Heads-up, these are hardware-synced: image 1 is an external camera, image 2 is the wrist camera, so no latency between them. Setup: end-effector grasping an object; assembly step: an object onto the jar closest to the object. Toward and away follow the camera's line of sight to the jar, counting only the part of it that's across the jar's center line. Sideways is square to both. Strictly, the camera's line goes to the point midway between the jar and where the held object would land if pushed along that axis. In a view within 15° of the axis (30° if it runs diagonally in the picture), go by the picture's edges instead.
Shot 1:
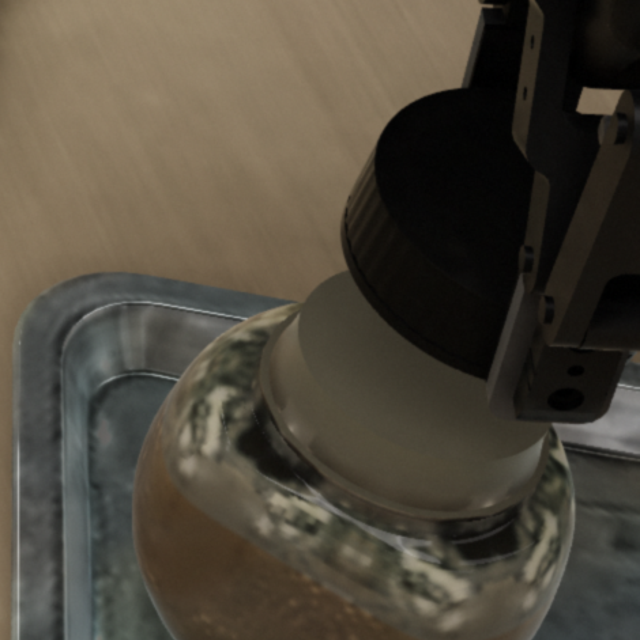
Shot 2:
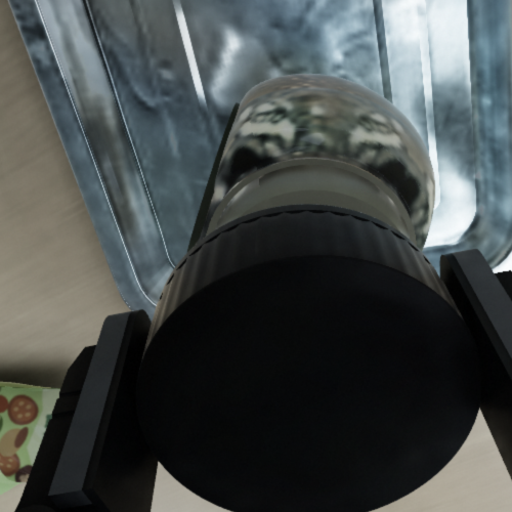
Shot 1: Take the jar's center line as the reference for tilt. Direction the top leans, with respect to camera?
Toward the camera.
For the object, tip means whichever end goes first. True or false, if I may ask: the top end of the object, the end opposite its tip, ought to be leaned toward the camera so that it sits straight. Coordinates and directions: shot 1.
False
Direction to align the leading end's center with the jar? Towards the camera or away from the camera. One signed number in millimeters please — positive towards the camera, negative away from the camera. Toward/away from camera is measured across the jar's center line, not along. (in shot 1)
3.6
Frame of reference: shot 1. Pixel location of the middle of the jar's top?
(427, 360)
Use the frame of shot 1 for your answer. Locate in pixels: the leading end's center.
(494, 267)
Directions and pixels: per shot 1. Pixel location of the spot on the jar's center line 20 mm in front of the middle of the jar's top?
(464, 292)
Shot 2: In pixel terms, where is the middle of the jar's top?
(312, 284)
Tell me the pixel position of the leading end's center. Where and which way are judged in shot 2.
(302, 337)
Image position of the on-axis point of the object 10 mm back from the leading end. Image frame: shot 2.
(306, 369)
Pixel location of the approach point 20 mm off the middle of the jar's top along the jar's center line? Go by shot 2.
(314, 332)
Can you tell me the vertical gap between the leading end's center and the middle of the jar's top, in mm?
26.1
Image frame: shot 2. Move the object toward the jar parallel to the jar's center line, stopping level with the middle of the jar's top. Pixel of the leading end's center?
(301, 273)
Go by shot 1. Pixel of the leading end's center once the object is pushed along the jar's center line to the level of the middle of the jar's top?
(446, 356)
